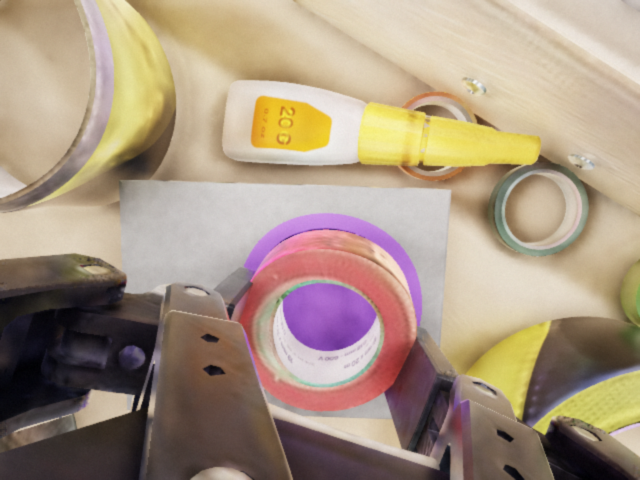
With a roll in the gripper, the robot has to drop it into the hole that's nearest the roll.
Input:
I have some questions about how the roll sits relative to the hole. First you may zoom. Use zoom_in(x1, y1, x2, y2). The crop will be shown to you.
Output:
zoom_in(180, 110, 550, 480)
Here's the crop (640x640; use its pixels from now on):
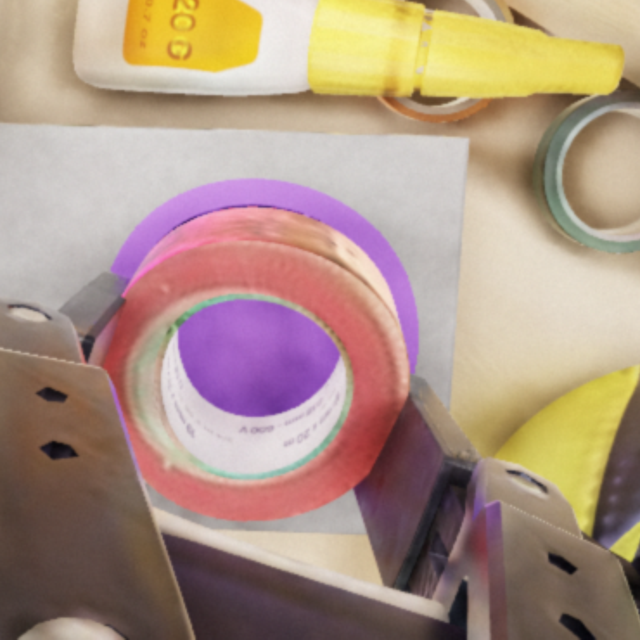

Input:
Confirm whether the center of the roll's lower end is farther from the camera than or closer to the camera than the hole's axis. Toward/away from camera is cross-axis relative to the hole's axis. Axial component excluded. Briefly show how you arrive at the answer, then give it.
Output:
Leading end at (256, 341), hole at (253, 346)
Gap along the axis ≈ 10.7 mm
Pushed straight in, it lands at (256, 325)
Its miss has a component of 20.6 px closer to the camera
Scale that way ≈ 4.91 px/mm
Offset = 20.6 / 4.91 = 4.2 mm
So: closer

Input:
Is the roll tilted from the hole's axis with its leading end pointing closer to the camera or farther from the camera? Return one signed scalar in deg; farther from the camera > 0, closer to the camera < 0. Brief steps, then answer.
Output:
If it were straight, the roll would be seen about 17° from end-on
It's seen about 28° from end-on
Its rear end leans 28 - 17 = 11° farther from the camera, so its leading end points closer to the camera
So: -11

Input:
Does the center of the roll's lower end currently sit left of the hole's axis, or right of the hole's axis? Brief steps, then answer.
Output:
Leading end at (256, 341), hole at (253, 346)
Gap along the axis ≈ 10.7 mm
Pushed straight in, it lands at (256, 325)
Its miss has a component of 3.3 px right
Scale that way ≈ 5.07 px/mm
Offset = 3.3 / 5.07 = 0.7 mm
So: right

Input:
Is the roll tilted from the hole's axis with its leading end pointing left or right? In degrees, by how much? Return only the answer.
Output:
4 degrees right

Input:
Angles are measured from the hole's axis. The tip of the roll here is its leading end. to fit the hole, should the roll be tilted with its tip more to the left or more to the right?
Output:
left

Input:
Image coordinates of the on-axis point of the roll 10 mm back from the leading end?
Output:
(252, 369)

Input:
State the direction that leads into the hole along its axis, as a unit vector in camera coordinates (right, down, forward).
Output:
[0.02, -0.14, 0.99]

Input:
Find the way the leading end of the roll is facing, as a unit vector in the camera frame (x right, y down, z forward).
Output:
[0.08, -0.32, 0.94]
